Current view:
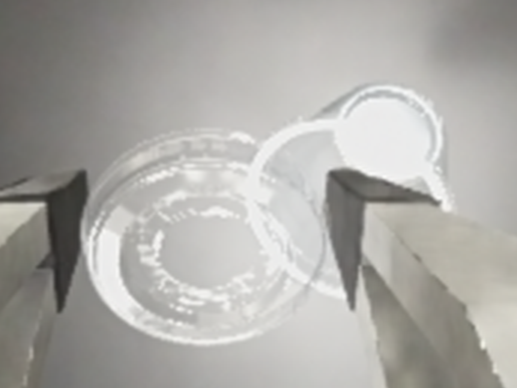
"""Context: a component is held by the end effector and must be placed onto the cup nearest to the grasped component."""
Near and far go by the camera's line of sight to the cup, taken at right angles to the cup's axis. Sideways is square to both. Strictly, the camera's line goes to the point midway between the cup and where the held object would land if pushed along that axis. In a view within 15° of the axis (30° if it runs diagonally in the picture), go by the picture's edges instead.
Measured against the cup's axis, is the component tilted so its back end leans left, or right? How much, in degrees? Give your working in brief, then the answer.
Leading end at (206, 236)
10 mm back along its center line: (206, 270)
If it were straight, that would be at (183, 266)
The difference has a component of 21.4 px right
At about 5.55 px/mm, that's 21.4 / 5.55 = 3.9 mm
Its back end leans asin(3.9 / 10) = 23° that way, so its leading end points left
Answer: Right, 23°
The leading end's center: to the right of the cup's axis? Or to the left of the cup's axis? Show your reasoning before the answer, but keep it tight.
Leading end at (206, 236), cup at (344, 214)
Gap along the axis ≈ 17.2 mm
Pushed straight on, it lands at (241, 190)
Its miss has a component of 99.1 px left
Scale that way ≈ 4.96 px/mm
Offset = 99.1 / 4.96 = 20.0 mm
Answer: Left
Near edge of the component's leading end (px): (257, 137)
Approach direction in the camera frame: [0.37, -0.46, 0.81]
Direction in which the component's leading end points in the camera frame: [-0.05, -0.53, 0.85]
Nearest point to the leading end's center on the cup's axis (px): (317, 264)
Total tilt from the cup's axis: 24°
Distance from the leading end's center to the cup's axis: 22.0 mm
